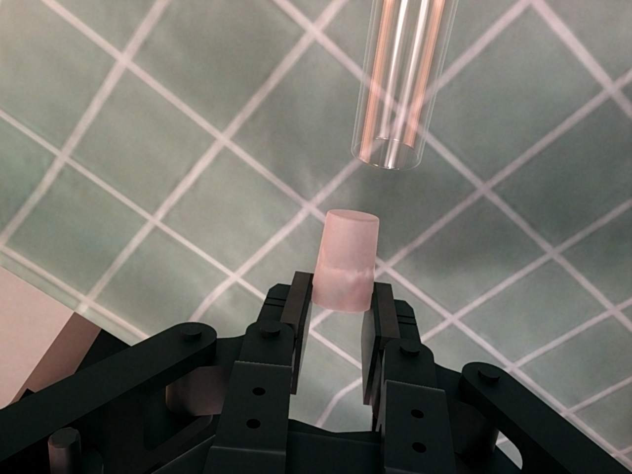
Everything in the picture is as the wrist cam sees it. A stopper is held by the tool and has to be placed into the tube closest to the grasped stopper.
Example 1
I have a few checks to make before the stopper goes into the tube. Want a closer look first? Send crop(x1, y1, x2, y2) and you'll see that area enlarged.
crop(260, 100, 510, 350)
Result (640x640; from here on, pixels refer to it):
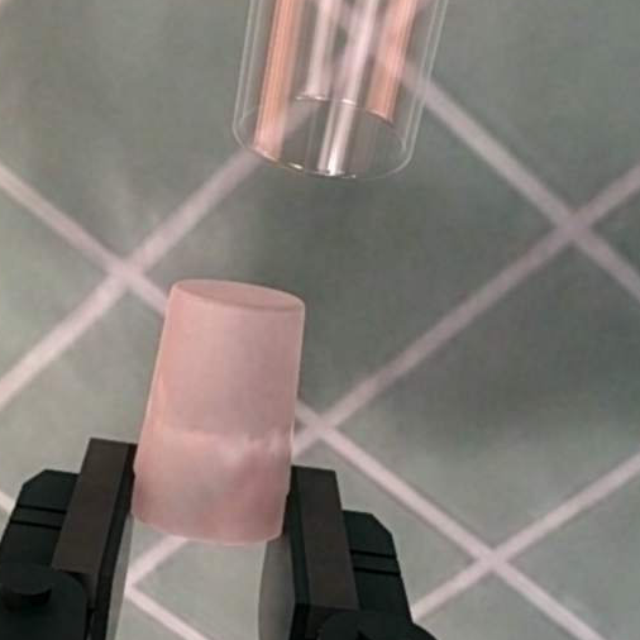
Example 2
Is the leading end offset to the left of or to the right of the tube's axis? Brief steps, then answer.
Leading end at (239, 291), tube at (321, 138)
Gap along the axis ≈ 19.9 mm
Pushed straight in, it lands at (263, 139)
Its miss has a component of 57.1 px to the left
Scale that way ≈ 9.16 px/mm
Offset = 57.1 / 9.16 = 6.2 mm
=> Left
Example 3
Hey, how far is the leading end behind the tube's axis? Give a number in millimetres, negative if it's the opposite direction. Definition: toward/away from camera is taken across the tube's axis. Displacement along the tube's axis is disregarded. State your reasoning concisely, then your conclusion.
Leading end at (239, 291), tube at (321, 138)
Gap along the axis ≈ 19.9 mm
Pushed straight in, it lands at (263, 139)
Its miss has a component of 10.1 px toward the viewer
Scale that way ≈ 4.0 px/mm
Offset = 10.1 / 4.0 = 2.5 mm
=> -2.5
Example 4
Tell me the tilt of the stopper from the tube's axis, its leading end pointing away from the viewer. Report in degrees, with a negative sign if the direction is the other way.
23
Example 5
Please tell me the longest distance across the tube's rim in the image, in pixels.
165 px
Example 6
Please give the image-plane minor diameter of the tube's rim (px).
72 px
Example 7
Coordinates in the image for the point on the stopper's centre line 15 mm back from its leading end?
(220, 414)
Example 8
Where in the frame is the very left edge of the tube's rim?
(240, 125)
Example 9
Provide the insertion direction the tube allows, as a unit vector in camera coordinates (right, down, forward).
[0.09, -0.81, -0.58]
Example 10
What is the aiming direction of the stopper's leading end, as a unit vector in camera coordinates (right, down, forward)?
[0.13, -0.97, -0.21]
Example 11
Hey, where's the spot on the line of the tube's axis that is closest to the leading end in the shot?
(293, 289)
